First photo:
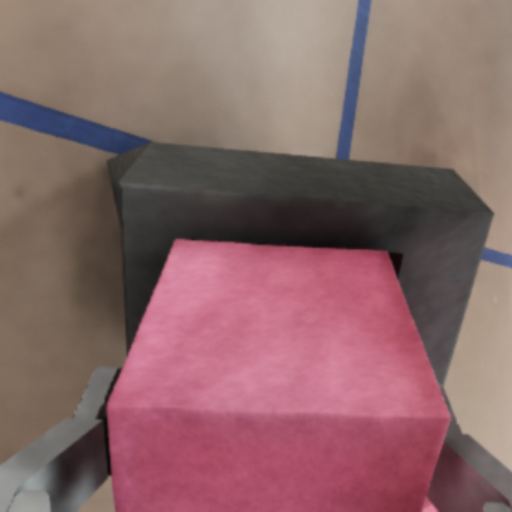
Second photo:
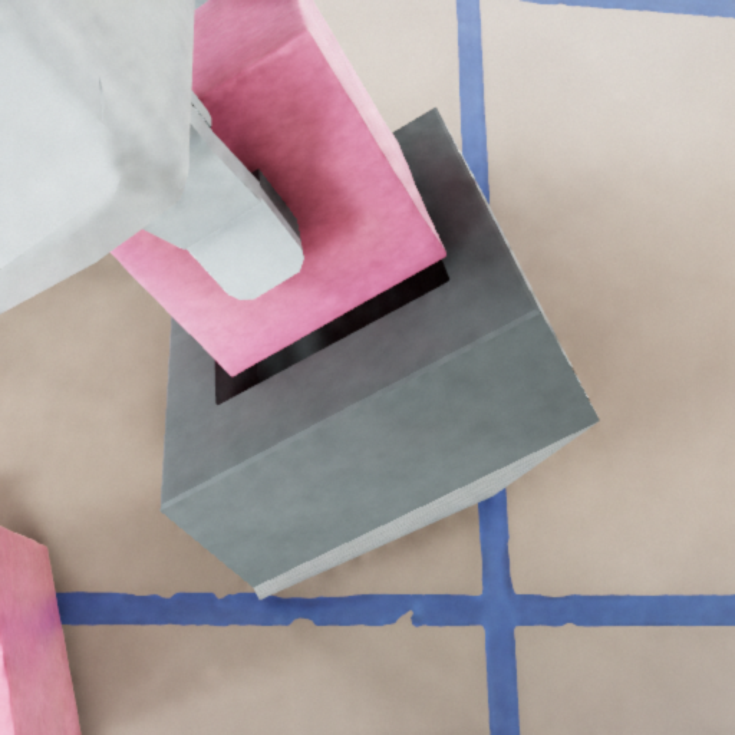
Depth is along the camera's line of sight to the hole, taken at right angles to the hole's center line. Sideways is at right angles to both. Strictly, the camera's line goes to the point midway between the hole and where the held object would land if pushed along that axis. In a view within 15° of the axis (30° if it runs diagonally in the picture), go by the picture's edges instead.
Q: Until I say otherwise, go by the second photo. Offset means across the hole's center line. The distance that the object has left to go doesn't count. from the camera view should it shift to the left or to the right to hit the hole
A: to the left

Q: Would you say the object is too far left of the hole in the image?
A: No

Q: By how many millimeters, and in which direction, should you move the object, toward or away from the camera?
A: 2 mm toward the camera

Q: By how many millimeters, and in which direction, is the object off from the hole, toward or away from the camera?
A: 2 mm away from the camera
